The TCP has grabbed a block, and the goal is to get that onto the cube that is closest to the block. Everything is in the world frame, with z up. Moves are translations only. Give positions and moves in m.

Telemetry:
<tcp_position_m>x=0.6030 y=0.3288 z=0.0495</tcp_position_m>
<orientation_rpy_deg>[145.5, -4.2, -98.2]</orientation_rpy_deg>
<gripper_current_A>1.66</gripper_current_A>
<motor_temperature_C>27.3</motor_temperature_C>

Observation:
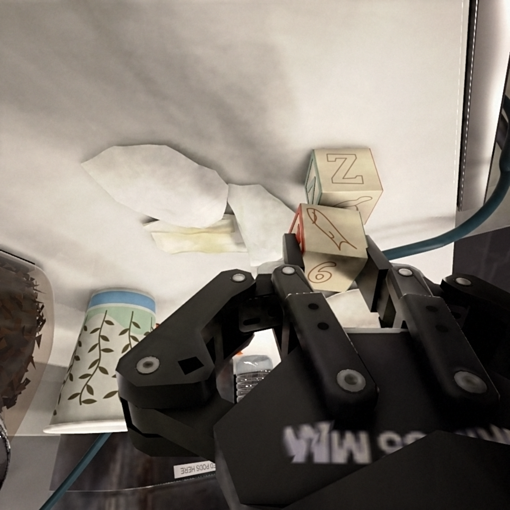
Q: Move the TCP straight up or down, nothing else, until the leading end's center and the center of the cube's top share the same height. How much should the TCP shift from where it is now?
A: x=0.0000 y=0.0000 z=-0.0059
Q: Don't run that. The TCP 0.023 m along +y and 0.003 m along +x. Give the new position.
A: x=0.6060 y=0.3518 z=0.0495
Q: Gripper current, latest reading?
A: 1.66 A
